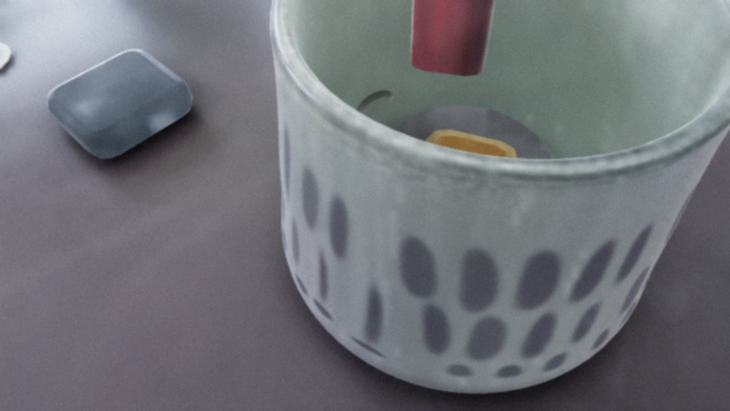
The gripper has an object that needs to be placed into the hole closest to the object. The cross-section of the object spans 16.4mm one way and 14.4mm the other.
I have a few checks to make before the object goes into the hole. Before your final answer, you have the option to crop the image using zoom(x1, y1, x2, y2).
zoom(290, 40, 550, 300)
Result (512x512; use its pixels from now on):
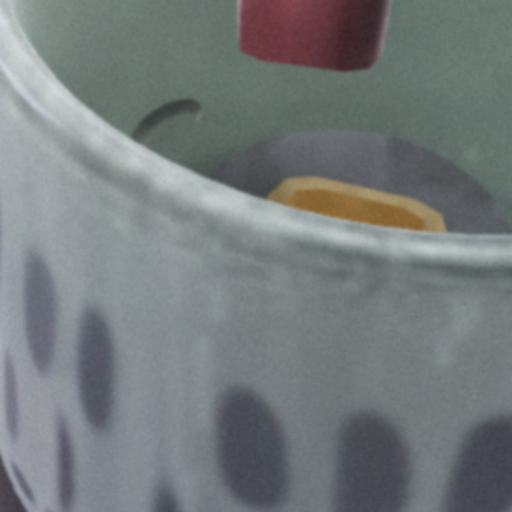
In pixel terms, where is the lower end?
[313, 27]
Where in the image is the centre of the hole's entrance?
[347, 244]
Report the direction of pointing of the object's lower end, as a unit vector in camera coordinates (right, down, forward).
[0.03, 0.63, 0.77]
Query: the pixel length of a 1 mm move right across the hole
8.0
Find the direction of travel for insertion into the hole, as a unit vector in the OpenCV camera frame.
[0.01, 0.62, 0.79]
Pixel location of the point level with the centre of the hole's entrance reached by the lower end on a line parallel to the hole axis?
[294, 182]
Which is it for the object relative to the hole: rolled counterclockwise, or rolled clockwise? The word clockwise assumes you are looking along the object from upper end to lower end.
Counterclockwise
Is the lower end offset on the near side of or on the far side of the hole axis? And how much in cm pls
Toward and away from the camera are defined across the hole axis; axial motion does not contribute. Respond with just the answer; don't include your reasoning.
Far side, 0.98 cm
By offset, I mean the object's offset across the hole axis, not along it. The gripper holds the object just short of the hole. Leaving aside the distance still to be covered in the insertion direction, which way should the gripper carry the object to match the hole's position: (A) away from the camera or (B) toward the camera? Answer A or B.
B
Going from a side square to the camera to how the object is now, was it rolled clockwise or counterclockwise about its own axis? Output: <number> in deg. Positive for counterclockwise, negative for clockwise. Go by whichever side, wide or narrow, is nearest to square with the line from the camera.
-6
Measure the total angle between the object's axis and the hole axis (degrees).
2°
